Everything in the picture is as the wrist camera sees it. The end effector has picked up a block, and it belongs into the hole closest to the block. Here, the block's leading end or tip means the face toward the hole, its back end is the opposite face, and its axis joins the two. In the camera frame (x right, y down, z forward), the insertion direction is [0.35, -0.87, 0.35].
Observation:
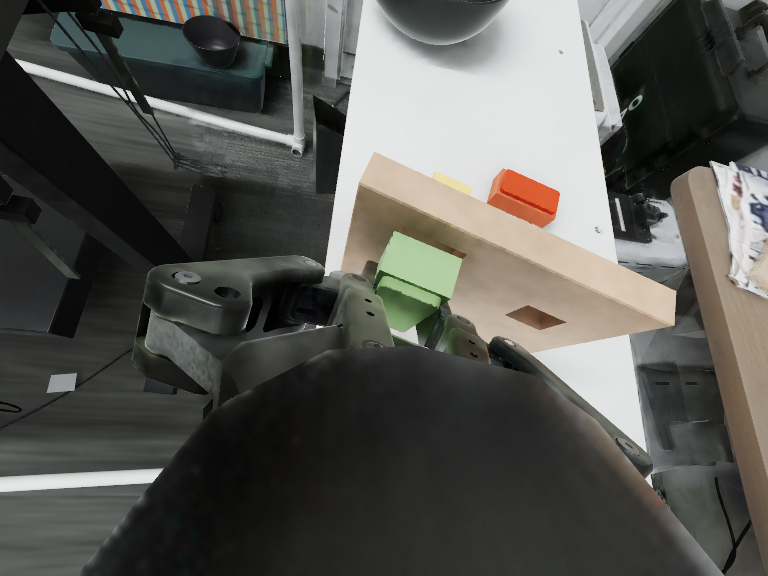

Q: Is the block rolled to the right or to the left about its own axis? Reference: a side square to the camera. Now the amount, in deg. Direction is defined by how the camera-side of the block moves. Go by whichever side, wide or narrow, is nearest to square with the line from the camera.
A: right, 8°

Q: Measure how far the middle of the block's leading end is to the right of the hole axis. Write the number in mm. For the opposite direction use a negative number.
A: -1.9

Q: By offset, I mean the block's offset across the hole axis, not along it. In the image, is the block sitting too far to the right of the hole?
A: No

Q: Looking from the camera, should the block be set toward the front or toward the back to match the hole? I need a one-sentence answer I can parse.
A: It should be set toward the back.

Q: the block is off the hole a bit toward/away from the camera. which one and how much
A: toward, 9.7 mm

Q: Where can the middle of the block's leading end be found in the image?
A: x=408, y=271

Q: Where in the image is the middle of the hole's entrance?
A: x=414, y=265

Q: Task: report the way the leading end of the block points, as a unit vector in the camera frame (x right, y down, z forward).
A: [0.32, -0.88, 0.35]

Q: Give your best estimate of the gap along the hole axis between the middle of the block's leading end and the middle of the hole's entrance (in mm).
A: 8.8 mm

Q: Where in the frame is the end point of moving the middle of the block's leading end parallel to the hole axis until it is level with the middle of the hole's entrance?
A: x=414, y=256
